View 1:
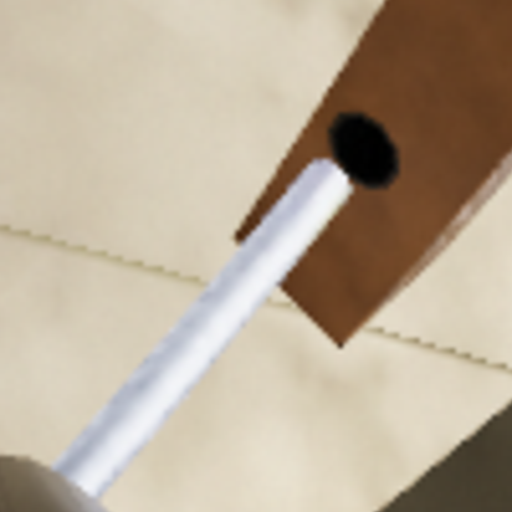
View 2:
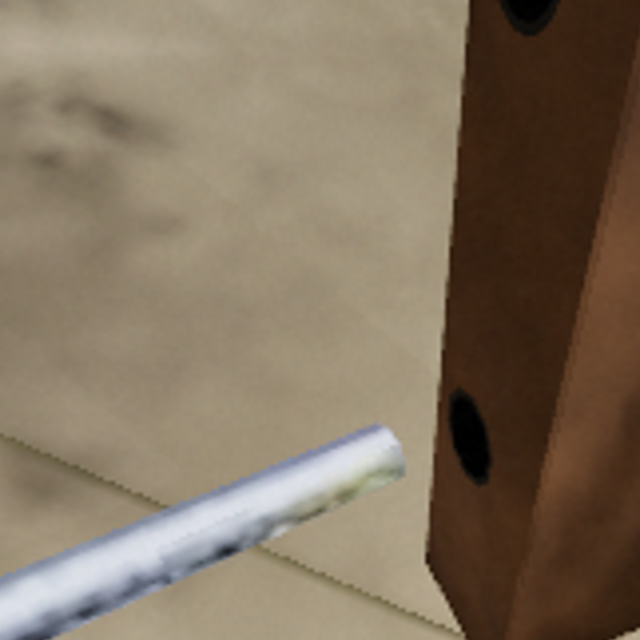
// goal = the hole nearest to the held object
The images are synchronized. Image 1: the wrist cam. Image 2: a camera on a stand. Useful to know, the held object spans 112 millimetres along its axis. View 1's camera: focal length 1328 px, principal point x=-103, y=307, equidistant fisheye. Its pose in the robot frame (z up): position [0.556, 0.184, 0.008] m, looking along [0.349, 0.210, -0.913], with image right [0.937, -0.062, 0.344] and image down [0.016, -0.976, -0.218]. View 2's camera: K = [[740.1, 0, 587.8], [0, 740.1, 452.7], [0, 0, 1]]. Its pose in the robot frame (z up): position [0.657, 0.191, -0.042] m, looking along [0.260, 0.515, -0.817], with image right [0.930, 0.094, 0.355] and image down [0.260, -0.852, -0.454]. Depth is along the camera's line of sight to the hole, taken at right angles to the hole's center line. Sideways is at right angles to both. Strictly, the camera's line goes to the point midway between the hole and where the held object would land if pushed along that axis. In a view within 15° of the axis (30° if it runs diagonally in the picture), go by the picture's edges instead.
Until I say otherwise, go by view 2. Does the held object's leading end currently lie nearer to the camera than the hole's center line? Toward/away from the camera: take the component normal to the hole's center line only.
yes
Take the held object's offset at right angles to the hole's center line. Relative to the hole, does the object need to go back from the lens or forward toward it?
Back from the lens, 1.4 mm.
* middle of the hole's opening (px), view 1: x=363, y=150
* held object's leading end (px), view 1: x=330, y=178
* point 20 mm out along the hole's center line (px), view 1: x=268, y=227
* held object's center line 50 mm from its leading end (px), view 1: x=83, y=474
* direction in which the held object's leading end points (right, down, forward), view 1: [0.66, -0.65, 0.38]
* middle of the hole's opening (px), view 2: x=468, y=437
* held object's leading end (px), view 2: x=392, y=449
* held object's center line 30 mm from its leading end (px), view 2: x=57, y=595
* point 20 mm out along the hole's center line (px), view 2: x=277, y=485
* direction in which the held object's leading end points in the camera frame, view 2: [0.76, -0.39, 0.52]
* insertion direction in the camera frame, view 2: [0.83, -0.24, 0.50]
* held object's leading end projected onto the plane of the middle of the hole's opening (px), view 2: x=471, y=430
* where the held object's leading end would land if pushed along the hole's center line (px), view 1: x=370, y=146
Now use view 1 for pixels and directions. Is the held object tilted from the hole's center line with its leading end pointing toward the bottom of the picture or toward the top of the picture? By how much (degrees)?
up, 9.5°
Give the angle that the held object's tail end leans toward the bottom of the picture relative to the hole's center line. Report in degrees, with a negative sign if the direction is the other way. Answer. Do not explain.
9.5
